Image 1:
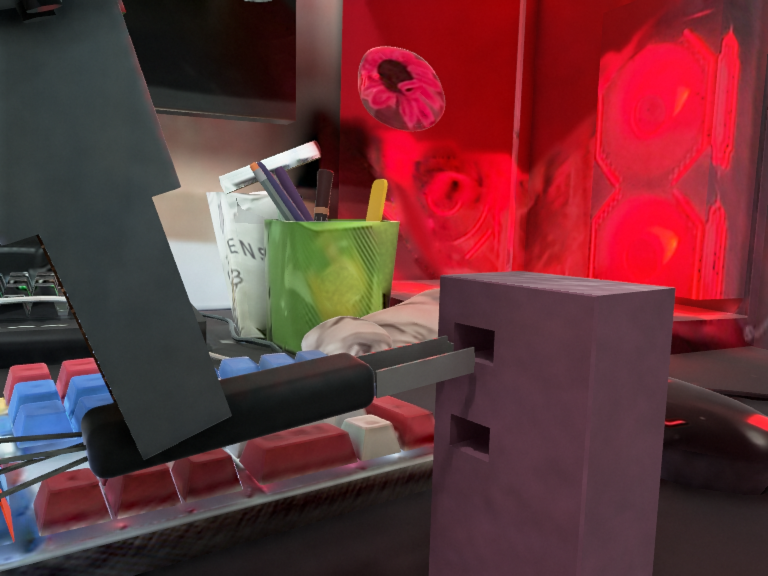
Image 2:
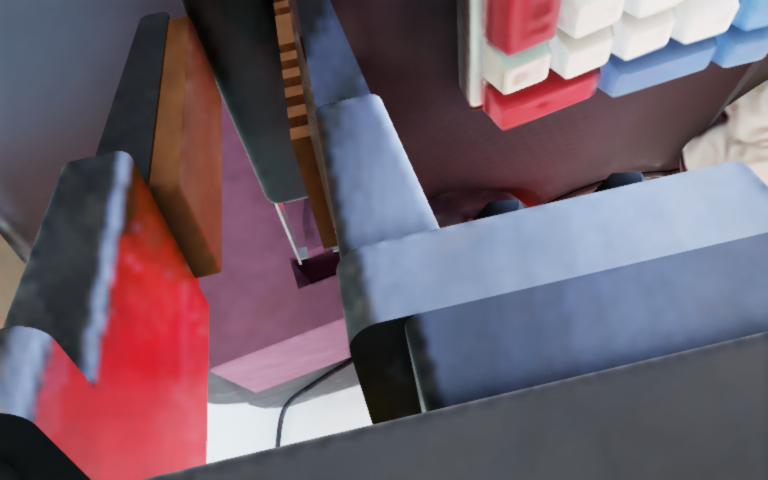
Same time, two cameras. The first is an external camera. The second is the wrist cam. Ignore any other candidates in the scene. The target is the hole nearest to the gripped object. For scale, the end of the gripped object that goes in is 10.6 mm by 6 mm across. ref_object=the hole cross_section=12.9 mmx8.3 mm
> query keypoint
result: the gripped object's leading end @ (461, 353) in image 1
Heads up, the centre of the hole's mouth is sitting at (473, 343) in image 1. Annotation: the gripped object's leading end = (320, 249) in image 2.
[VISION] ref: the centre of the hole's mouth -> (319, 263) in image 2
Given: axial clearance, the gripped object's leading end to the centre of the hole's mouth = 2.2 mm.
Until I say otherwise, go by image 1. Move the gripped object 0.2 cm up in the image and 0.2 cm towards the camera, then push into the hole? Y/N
No. Tilt the gripped object's tail end 4° up in the image and 9° towards the camera, pivoting on its leading end. Twist it 5° counterclockwise, as seen from its tail end. Then make that move, and push it straight in.

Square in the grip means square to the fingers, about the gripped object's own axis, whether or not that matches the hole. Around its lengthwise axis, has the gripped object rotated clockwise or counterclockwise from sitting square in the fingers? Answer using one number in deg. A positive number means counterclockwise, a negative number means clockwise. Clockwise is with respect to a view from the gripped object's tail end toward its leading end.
1

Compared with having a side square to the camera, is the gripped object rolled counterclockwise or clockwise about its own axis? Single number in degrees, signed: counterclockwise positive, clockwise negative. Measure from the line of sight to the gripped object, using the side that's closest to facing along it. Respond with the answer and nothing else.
-25
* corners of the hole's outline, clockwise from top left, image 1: (454, 322), (494, 330), (493, 366), (453, 355)
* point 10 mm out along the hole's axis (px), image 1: (442, 348)
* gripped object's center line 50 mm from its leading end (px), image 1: (260, 402)
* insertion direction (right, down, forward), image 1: [0.78, -0.05, 0.62]
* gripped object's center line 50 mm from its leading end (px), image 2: (270, 107)
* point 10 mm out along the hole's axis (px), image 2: (307, 248)
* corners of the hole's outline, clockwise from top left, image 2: (289, 258), (339, 239), (349, 269), (298, 289)
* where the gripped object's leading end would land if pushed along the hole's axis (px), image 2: (322, 253)
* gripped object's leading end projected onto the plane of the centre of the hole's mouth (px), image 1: (467, 351)

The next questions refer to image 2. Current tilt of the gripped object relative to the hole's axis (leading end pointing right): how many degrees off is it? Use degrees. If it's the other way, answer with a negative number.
-5

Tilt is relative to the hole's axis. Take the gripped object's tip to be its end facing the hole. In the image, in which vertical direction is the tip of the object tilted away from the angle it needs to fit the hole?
Down
